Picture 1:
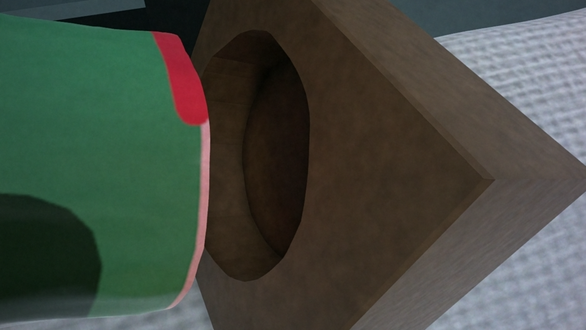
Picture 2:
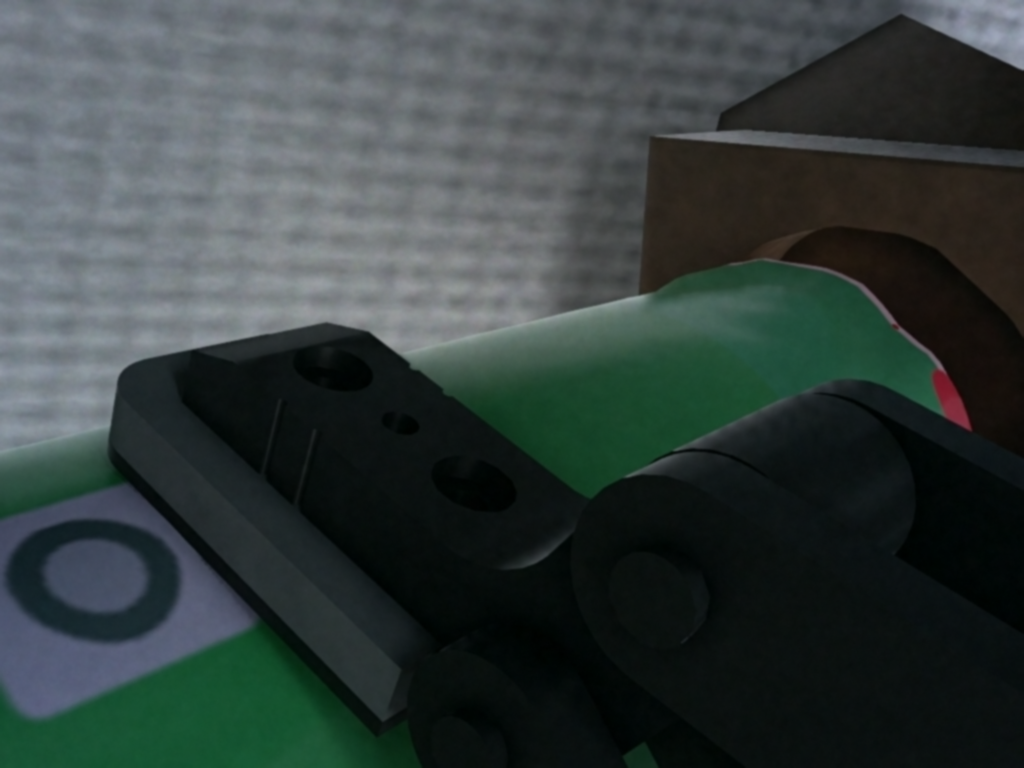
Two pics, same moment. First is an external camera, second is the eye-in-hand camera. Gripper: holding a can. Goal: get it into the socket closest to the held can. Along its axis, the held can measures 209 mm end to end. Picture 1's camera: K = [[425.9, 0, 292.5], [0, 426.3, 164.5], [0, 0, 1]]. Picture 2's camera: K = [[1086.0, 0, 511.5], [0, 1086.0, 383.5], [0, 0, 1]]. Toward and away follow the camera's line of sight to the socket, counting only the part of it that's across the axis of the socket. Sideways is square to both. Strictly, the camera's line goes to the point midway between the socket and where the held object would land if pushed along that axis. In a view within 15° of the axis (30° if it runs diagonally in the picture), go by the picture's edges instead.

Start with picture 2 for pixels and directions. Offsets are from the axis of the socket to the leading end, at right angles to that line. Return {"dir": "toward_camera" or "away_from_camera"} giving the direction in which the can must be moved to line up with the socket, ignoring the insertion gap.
{"dir": "toward_camera"}
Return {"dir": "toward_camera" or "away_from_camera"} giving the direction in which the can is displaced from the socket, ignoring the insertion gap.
{"dir": "away_from_camera"}
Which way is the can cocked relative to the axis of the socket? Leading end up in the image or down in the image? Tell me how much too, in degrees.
down, 1°
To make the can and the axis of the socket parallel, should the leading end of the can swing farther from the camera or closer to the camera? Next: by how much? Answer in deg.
farther, 1°
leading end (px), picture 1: (158, 170)
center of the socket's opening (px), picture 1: (234, 155)
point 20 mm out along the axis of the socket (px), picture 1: (170, 152)
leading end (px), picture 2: (776, 449)
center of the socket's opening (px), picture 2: (845, 411)
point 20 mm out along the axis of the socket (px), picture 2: (804, 435)
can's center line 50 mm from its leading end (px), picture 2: (629, 526)
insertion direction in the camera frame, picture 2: [0.62, -0.21, 0.76]
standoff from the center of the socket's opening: 23 mm
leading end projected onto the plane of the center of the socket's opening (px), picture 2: (825, 420)
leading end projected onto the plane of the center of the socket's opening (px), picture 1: (233, 170)
